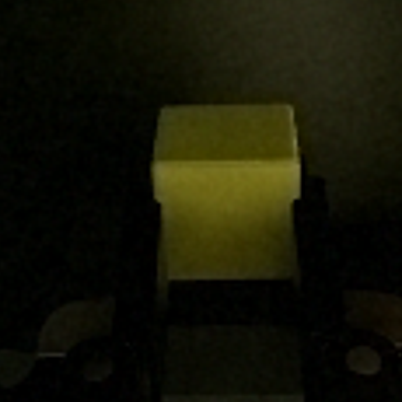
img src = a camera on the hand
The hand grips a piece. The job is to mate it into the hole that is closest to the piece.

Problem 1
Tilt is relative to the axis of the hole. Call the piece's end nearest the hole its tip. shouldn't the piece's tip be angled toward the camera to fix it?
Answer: no

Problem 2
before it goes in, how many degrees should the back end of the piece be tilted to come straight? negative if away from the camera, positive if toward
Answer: +5.7°

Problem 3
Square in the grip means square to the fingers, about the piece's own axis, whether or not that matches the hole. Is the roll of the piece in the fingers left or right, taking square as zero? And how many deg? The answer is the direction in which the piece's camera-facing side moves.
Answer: left, 1.0 deg

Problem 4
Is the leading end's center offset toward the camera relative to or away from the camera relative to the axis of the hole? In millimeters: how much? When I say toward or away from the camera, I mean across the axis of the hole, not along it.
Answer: toward, 8.0 mm

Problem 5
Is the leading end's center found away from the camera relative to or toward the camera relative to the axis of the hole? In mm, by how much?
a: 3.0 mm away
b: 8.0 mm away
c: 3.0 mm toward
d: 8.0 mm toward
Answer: d

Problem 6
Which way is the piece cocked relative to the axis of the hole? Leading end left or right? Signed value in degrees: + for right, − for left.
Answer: -0.2

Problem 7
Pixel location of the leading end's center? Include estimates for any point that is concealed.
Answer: (230, 245)

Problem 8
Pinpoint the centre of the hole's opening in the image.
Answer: (218, 242)

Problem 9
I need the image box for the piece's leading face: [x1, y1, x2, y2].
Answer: [160, 211, 299, 283]

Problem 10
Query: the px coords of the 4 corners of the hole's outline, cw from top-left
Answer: (158, 207), (280, 204), (285, 280), (150, 283)

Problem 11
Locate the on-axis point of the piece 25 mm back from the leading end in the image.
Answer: (225, 144)

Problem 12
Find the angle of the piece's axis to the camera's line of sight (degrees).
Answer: 50.6 deg

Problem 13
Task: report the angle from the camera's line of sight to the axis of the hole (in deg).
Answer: 45.2 deg

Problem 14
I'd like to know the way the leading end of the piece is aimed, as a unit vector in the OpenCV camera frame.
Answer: [0.04, 0.89, 0.44]

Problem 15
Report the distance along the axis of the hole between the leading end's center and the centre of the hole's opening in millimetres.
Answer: 6.7 mm

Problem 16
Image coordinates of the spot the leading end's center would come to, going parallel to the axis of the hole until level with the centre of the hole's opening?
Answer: (231, 268)

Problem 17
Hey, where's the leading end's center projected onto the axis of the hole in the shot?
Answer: (217, 219)

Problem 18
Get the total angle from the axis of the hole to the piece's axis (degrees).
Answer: 5.7 deg
